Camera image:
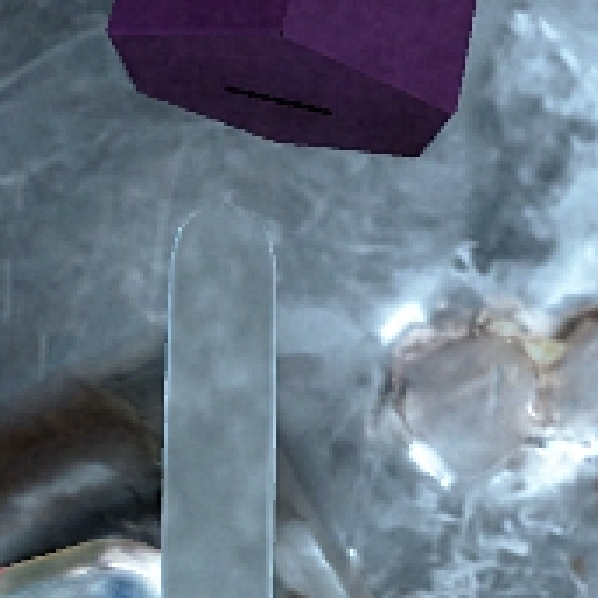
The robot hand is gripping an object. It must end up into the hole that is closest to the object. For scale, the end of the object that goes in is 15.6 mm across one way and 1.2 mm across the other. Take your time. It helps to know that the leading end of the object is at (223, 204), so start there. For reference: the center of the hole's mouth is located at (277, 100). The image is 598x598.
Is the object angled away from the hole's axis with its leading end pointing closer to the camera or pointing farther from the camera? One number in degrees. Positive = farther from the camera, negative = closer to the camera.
15

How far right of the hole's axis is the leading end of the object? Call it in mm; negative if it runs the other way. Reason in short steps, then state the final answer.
Leading end at (223, 204), hole at (277, 100)
Gap along the axis ≈ 17.2 mm
Pushed straight in, it lands at (250, 98)
Its miss has a component of 26.7 px left
Scale that way ≈ 6.5 px/mm
Offset = 26.7 / 6.5 = 4.1 mm
Answer: -4.1

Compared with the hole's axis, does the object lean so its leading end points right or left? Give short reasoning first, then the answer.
Leading end at (223, 204)
50 mm back along its center line: (217, 540)
If it were straight, that would be at (142, 520)
The difference has a component of 75.2 px right
At about 6.87 px/mm, that's 75.2 / 6.87 = 10.9 mm
Its back end leans asin(10.9 / 50) = 13° that way, so its leading end points left
Answer: left

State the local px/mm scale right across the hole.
6.6

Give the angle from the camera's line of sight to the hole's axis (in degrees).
74

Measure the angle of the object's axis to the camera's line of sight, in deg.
67

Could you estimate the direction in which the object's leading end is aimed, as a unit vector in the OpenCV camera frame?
[0.03, -0.95, 0.31]
